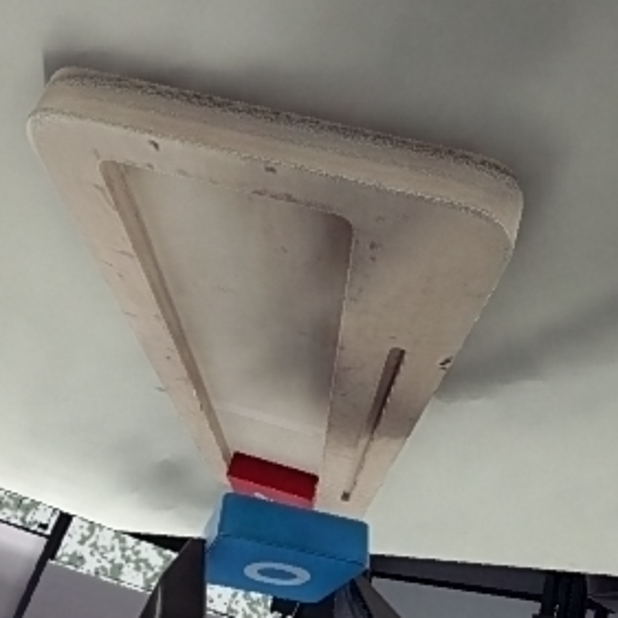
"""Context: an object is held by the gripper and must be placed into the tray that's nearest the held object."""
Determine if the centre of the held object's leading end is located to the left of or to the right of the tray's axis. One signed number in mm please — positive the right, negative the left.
+14.7
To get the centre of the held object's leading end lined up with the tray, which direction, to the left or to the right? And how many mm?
Left, 14.7 mm
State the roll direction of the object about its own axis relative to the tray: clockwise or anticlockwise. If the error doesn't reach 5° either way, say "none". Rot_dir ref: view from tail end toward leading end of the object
Clockwise
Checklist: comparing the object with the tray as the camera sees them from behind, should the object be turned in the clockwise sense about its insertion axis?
No
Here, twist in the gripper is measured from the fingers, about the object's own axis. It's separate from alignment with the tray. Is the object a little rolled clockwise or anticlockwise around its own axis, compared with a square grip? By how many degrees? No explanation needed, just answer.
0°
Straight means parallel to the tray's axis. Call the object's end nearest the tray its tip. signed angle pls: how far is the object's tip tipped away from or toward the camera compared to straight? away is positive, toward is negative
+15°
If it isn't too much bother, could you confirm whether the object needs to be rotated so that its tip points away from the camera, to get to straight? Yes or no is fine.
No
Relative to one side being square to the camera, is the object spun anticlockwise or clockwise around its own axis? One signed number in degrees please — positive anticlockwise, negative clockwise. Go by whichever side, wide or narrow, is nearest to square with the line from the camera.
-16
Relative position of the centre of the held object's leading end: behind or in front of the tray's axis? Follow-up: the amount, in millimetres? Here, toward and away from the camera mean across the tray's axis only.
Behind, 3.3 mm
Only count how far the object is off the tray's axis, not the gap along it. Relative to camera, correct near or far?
Near
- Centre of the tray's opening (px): (256, 400)
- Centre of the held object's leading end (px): (277, 534)
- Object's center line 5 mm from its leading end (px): (275, 554)
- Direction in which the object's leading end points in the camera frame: [0.09, -0.85, 0.52]
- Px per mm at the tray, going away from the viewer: 1.5
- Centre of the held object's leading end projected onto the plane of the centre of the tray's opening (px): (313, 424)
